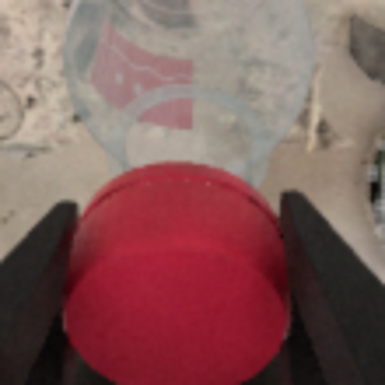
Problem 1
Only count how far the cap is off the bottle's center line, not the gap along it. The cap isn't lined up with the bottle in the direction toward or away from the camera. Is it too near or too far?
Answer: Too near
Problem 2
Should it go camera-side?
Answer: No.
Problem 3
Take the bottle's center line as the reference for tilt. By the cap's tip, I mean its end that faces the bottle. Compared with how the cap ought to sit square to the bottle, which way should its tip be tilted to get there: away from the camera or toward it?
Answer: Toward it
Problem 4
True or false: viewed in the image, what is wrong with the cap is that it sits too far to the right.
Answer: False
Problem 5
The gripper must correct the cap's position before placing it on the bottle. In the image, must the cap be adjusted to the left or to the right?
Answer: To the right
